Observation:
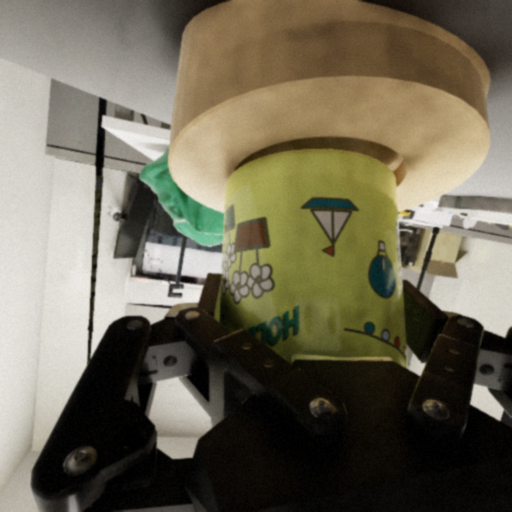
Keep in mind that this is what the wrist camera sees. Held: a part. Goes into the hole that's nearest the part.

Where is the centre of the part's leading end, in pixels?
(307, 188)
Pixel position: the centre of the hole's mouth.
(315, 183)
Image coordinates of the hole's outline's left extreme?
(233, 187)
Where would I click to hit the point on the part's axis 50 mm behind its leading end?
(307, 285)
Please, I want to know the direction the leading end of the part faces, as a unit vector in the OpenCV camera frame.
[0.02, -0.98, 0.19]
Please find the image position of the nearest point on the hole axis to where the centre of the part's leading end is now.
(315, 187)
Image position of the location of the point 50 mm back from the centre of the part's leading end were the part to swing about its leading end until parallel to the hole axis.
(307, 284)
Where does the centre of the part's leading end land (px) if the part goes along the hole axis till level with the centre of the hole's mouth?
(307, 184)
